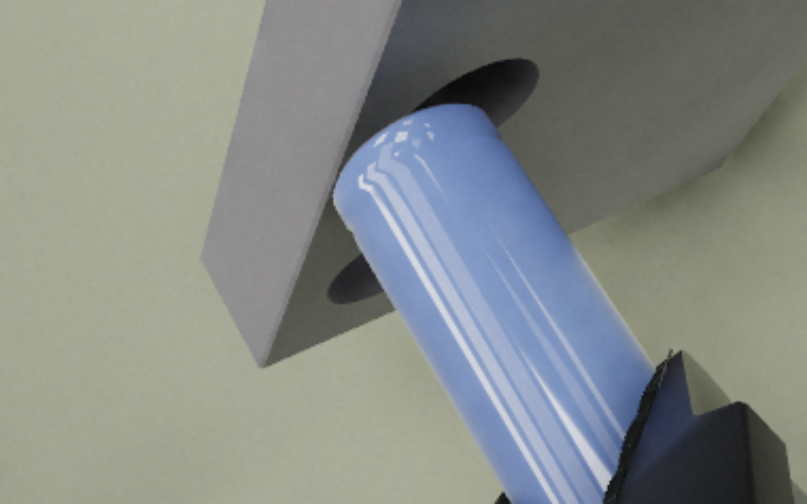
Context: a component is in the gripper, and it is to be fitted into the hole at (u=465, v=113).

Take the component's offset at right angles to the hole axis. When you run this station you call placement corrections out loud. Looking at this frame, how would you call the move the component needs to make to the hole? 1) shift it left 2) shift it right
2
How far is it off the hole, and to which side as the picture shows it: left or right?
7.5 mm to the left
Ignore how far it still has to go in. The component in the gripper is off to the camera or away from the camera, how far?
To the camera, 12.9 mm.
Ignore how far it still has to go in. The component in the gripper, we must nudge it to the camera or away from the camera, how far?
Away from the camera, 12.9 mm.
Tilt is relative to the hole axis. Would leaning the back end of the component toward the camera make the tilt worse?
Yes
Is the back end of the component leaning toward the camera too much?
Yes
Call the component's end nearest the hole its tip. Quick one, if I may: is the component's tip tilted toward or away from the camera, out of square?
Away
